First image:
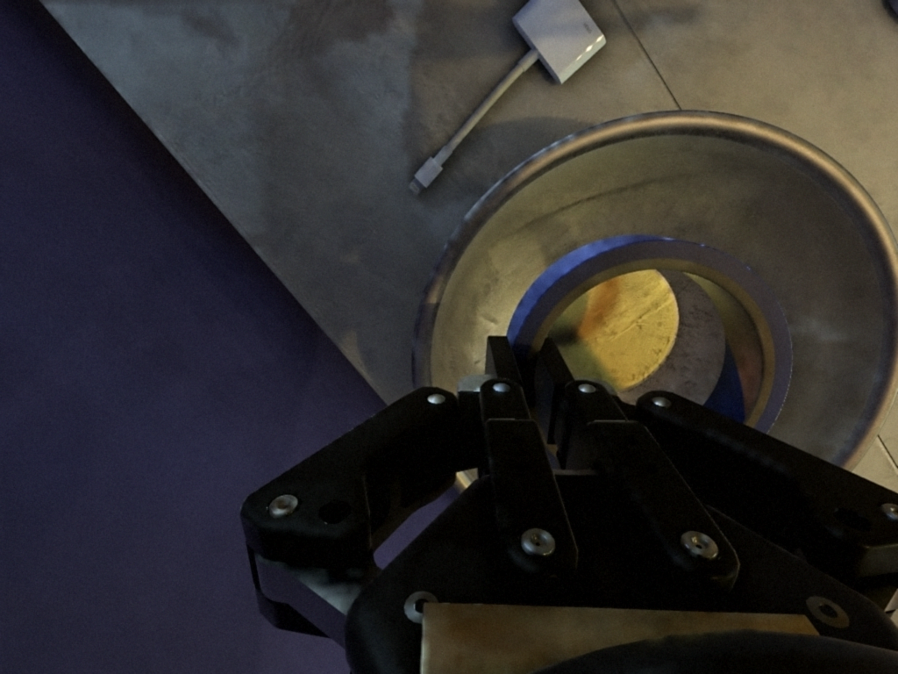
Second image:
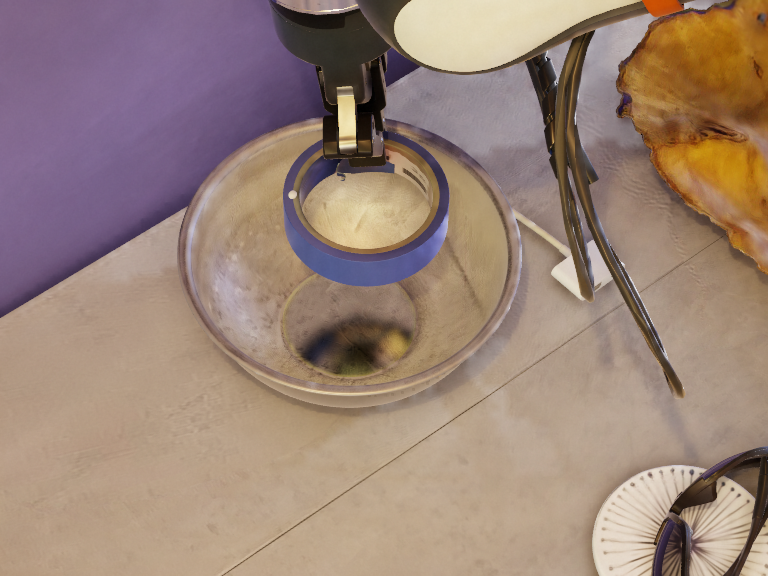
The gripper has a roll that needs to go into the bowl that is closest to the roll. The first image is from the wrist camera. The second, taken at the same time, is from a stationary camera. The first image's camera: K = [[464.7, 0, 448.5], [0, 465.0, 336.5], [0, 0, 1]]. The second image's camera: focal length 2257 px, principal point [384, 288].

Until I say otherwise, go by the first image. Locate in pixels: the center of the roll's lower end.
[624, 358]
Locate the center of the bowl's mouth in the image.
[651, 373]
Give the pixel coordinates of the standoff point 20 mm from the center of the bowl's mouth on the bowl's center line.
[670, 392]
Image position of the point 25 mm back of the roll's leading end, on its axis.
[647, 382]
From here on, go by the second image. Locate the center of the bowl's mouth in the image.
[349, 248]
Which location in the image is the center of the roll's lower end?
[366, 219]
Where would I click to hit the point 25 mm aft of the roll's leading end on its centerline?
[366, 193]
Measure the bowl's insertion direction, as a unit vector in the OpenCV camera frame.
[-0.02, 0.57, 0.82]
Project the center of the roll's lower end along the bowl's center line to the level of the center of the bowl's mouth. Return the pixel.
[365, 228]
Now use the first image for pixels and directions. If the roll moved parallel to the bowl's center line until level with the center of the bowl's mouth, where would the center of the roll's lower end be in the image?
[617, 351]
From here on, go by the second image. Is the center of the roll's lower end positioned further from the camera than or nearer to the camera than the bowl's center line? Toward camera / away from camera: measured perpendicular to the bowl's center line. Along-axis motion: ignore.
Further
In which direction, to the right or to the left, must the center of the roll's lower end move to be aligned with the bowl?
Left
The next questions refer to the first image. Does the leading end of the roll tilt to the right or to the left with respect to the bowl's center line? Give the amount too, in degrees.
0°
